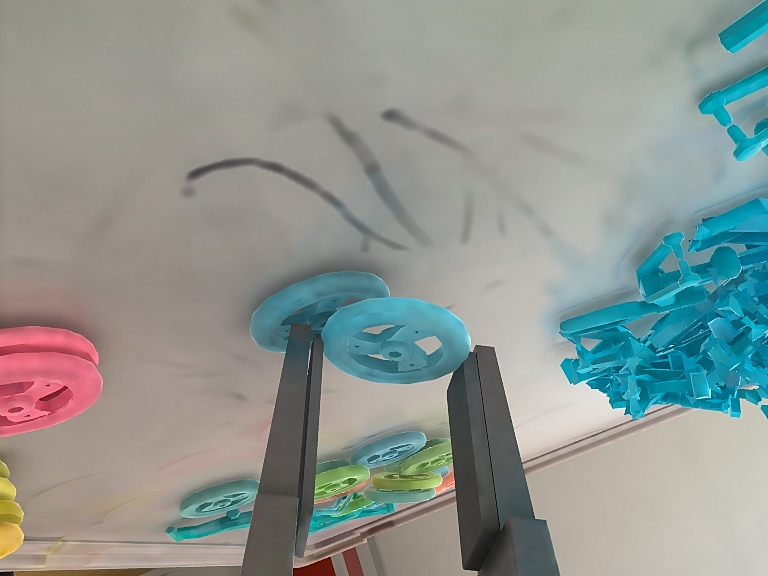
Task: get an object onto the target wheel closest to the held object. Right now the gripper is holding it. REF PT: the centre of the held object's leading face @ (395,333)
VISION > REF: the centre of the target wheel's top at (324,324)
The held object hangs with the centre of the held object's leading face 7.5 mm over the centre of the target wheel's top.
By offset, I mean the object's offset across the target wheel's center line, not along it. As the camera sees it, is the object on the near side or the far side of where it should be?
the near side
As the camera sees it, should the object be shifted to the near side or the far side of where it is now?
the far side
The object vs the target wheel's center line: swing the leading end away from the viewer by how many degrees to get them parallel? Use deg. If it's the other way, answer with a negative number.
-12
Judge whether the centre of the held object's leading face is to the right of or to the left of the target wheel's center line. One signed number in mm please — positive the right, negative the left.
13.6
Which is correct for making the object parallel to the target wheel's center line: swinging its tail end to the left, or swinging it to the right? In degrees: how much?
Right, 19°
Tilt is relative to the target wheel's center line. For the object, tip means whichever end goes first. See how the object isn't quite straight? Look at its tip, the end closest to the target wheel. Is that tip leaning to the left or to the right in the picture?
Right
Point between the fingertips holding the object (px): (388,362)
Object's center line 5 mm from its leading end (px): (395,354)
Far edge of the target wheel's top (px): (334,347)
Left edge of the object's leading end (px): (324,336)
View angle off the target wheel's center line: 67°
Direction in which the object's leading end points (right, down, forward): [0.04, -0.83, 0.56]
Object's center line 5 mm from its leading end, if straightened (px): (403,354)
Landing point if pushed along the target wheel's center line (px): (384,301)
